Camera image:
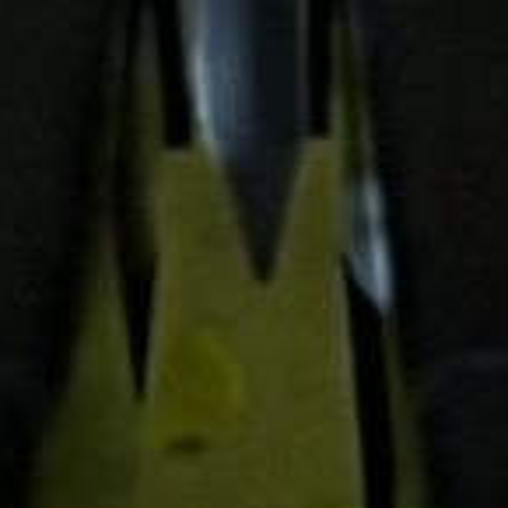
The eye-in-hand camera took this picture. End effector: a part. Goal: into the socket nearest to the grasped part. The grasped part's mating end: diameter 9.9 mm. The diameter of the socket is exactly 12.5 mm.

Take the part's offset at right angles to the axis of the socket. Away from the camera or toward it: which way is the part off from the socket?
away

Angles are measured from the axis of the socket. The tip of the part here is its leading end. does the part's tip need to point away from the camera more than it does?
yes

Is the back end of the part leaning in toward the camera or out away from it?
away

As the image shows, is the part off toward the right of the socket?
Yes

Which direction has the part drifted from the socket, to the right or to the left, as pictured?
It has drifted to the right.

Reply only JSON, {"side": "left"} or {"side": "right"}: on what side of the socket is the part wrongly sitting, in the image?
{"side": "right"}
